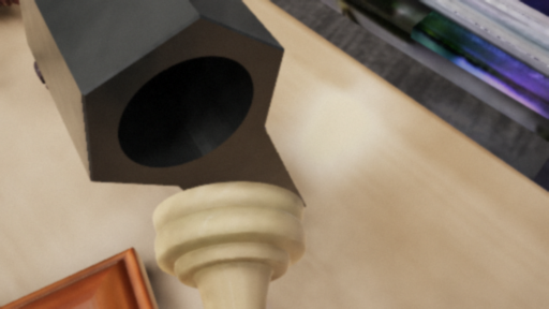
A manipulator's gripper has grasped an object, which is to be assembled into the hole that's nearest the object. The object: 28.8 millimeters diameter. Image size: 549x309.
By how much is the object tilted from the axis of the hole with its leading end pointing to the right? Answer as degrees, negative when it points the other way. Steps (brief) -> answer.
Leading end at [229, 213]
10 mm back along its center line: [232, 264]
If it were straight, that would be at [255, 255]
The difference has a component of 23.7 px to the left
At about 5.53 px/mm, that's 23.7 / 5.53 = 4.3 mm
Its tail end leans asin(4.3 / 10) = 25° that way, so its leading end points to the right
So: 25

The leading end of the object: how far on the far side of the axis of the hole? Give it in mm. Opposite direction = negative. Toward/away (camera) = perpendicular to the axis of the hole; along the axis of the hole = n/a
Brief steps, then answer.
Leading end at [229, 213], hole at [189, 116]
Gap along the axis ≈ 24.2 mm
Pushed straight in, it lands at [177, 129]
Its miss has a component of 4.2 px further from the camera
Scale that way ≈ 2.9 px/mm
Offset = 4.2 / 2.9 = 1.4 mm
So: 1.4

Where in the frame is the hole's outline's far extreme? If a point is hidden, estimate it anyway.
[211, 151]

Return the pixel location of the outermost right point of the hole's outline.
[251, 78]

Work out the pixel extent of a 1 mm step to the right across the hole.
4.7

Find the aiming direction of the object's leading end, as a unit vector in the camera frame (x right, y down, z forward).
[-0.11, -0.86, 0.49]

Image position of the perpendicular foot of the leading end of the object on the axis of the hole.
[244, 200]

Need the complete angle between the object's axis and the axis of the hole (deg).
25°
